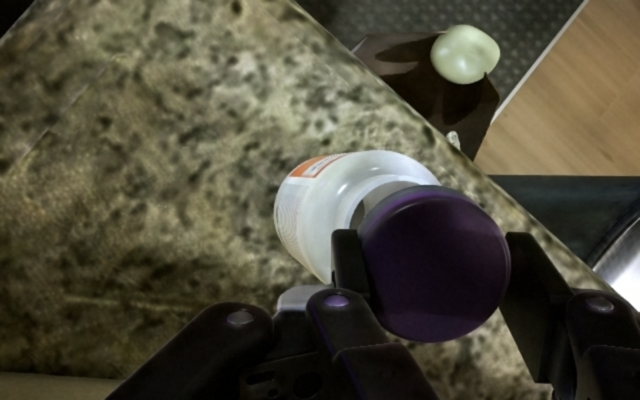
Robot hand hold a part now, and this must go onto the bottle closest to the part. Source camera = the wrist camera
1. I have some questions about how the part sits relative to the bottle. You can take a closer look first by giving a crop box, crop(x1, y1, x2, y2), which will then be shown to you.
crop(300, 120, 540, 360)
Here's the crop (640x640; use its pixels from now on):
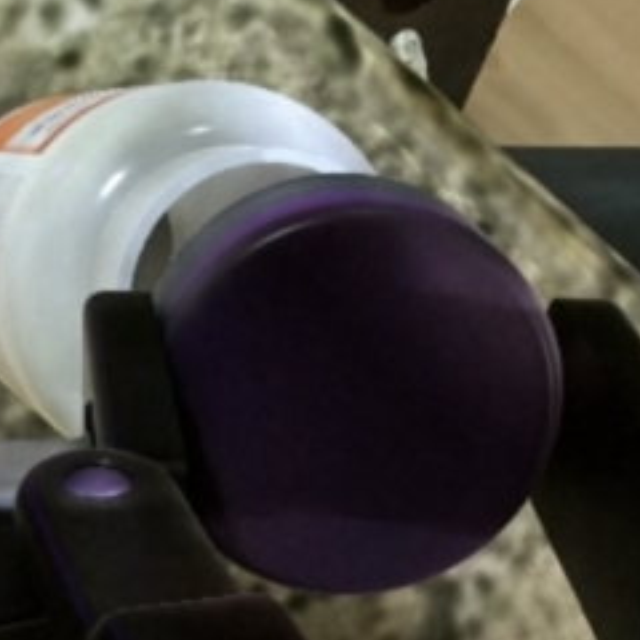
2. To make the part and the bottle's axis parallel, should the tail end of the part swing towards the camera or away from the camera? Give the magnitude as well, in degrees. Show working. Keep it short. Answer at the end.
Leading end at (331, 361)
10 mm back along its center line: (350, 395)
If it were straight, that would be at (368, 375)
The difference has a component of 8.8 px towards the camera
At about 9.87 px/mm, that's 8.8 / 9.87 = 0.9 mm
Its tail end leans asin(0.9 / 10) = 5° that way, so its leading end points away from the camera
So: 5° away
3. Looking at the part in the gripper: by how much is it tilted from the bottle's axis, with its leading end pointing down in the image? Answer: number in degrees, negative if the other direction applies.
-14
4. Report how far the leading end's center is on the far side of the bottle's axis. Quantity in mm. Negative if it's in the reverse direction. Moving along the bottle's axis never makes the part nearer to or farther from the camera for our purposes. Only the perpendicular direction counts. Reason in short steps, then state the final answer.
Leading end at (331, 361), bottle at (268, 304)
Gap along the axis ≈ 13.6 mm
Pushed straight on, it lands at (288, 345)
Its miss has a component of 31.3 px away from the camera
Scale that way ≈ 8.78 px/mm
Offset = 31.3 / 8.78 = 3.6 mm
So: 3.6
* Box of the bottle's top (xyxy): [118, 148, 416, 459]
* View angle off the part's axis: 22°
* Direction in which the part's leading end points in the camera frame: [-0.03, -0.24, 0.97]
